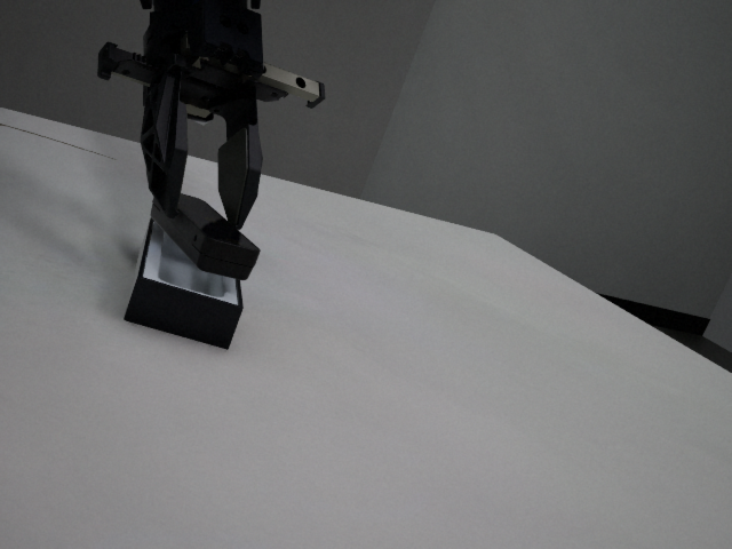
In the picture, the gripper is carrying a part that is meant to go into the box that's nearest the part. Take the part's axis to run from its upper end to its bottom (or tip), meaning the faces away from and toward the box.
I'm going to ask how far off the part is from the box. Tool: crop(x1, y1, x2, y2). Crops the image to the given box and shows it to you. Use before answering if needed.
crop(110, 190, 250, 330)
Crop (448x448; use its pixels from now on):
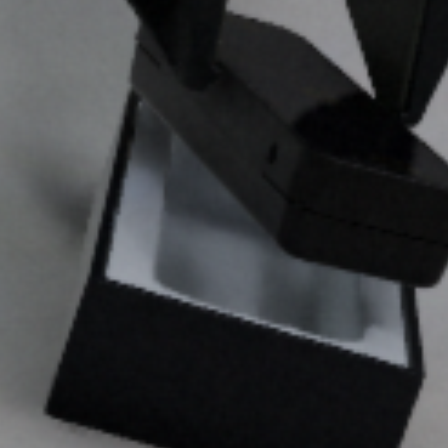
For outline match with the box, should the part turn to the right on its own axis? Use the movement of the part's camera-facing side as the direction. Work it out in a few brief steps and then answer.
Across its bottom, its midline runs from (194, 163) to (347, 200)
Matched to the box, that would run from (191, 156) to (351, 207)
So it's rolled about 18° to the right
=> No
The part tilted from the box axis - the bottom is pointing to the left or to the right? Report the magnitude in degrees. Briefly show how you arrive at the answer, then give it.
Bottom at (271, 182)
10 mm back along its center line: (293, 120)
If it were straight, that would be at (292, 120)
The difference has a component of 0.4 px to the right
At about 6.85 px/mm, that's 0.4 / 6.85 = 0.1 mm
Its upper end leans asin(0.1 / 10) = 1° that way, so its bottom points to the left
=> Left, 1°
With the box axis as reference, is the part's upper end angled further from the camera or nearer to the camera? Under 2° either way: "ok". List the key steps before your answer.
If it were straight, the part would be seen about 74° from end-on
It's seen about 78° from end-on
Its upper end leans 78 - 74 = 4° further from the camera, so its bottom points nearer to the camera
=> Further
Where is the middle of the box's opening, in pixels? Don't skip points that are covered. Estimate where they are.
(264, 214)
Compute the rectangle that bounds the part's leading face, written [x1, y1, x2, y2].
[120, 81, 445, 297]
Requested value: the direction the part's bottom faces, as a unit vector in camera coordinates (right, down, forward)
[-0.35, 0.92, 0.18]
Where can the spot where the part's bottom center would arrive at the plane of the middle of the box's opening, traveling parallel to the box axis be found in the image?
(261, 214)
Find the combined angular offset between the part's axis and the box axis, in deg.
3°
